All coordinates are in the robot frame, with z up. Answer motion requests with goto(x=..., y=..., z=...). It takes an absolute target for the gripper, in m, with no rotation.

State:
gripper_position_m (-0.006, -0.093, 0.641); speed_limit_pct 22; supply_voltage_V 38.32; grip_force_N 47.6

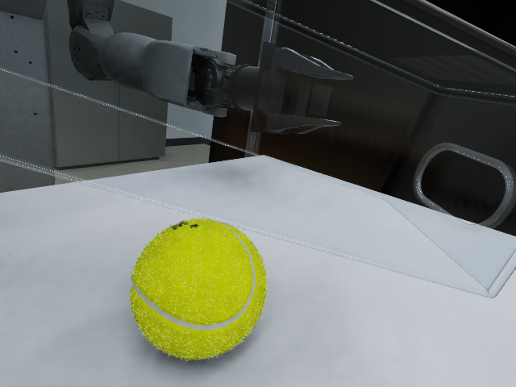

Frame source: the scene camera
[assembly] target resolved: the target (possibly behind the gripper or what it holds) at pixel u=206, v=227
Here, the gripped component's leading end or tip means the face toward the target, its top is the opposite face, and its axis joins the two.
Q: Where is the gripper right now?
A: (-0.006, -0.093, 0.641)

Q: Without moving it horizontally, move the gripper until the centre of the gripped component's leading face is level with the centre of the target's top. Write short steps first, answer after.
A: Now at (-0.006, -0.093, 0.641)
Move by (0.000, 0.000, -0.030)
x: -0.006 + 0.000 = -0.006
y: -0.093 + 0.000 = -0.093
z: 0.641 - 0.030 = 0.611
Answer: goto(x=-0.006, y=-0.093, z=0.611)
